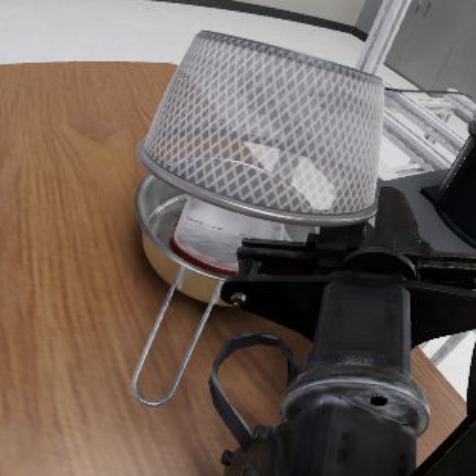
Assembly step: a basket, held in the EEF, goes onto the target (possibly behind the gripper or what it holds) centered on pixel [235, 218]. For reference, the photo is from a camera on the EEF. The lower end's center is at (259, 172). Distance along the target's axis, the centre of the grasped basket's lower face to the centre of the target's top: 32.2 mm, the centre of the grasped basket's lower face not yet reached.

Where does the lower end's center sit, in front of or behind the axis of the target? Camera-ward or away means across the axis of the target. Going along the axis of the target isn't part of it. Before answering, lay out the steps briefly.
Lower end at (259, 172), target at (235, 218)
Gap along the axis ≈ 32.2 mm
Pushed straight on, it lands at (242, 225)
Its miss has a component of 5.2 px toward the viewer
Scale that way ≈ 1.25 px/mm
Offset = 5.2 / 1.25 = 4.2 mm
Answer: In front
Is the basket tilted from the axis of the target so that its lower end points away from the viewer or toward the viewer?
Toward
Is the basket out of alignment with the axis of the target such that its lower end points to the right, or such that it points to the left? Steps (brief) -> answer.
Lower end at (259, 172)
50 mm back along its center line: (289, 64)
If it were straight, that would be at (296, 71)
The difference has a component of 8.8 px to the left
At about 2.42 px/mm, that's 8.8 / 2.42 = 3.6 mm
Its back end leans asin(3.6 / 50) = 4° that way, so its lower end points to the right
Answer: Right
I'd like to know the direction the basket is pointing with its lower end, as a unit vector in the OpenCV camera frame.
[-0.28, 0.90, 0.34]
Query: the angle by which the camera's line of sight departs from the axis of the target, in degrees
52°
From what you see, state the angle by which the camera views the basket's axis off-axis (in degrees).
74°
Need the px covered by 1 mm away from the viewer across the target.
1.2
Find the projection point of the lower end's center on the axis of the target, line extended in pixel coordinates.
(252, 165)
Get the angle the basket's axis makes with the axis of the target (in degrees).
16°
